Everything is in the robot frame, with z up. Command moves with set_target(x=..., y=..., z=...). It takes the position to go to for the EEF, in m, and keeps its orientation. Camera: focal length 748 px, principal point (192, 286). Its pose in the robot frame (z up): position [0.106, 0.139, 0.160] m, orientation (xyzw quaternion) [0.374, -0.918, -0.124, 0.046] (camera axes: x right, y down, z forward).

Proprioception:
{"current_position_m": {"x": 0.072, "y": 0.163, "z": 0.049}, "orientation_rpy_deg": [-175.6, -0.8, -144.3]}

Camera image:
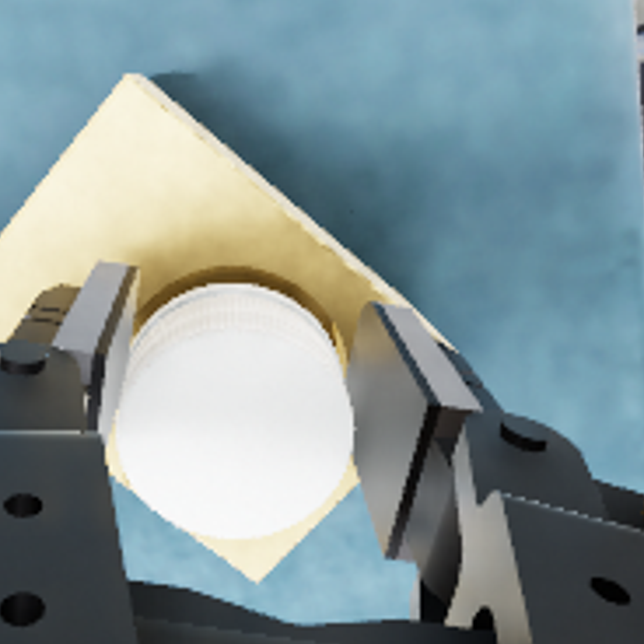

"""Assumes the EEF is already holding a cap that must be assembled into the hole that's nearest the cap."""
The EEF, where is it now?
{"x": 0.072, "y": 0.163, "z": 0.049}
